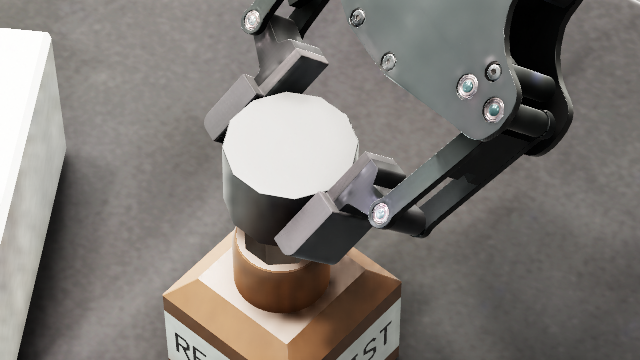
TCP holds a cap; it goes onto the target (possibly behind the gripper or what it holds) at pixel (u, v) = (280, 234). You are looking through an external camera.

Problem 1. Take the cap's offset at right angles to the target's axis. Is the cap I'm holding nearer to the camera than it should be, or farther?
It's farther than it should be.

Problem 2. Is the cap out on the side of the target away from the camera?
Yes

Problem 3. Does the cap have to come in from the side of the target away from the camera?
Yes

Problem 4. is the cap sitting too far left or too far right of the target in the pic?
too far right
